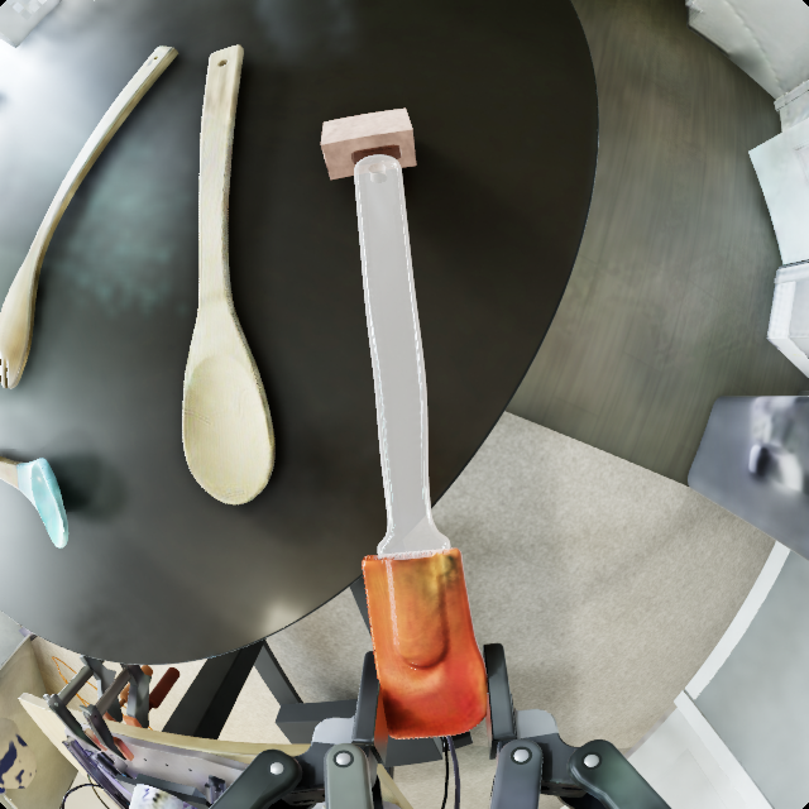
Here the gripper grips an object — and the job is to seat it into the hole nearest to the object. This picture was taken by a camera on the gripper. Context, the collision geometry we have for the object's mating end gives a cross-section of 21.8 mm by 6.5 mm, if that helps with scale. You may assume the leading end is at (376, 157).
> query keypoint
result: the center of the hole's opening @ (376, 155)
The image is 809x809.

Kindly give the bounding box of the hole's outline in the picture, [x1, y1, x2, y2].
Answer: [351, 145, 401, 165]

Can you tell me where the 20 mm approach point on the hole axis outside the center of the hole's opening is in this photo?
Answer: (379, 174)

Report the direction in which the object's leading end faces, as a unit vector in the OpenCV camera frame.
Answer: [-0.11, -0.96, 0.26]

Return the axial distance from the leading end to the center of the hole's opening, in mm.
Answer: 3 mm

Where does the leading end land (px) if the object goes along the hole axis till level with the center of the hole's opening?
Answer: (376, 155)

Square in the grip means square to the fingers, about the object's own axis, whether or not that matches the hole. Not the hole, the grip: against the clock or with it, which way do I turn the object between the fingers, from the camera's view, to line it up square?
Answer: against

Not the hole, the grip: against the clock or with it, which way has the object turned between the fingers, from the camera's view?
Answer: with

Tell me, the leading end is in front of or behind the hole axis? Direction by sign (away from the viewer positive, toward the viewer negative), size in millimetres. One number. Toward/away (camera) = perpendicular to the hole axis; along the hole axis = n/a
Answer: 0

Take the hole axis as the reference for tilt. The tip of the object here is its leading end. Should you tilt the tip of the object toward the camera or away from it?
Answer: away

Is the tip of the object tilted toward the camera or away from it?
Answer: toward

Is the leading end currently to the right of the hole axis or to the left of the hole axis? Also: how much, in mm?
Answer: 0 mm
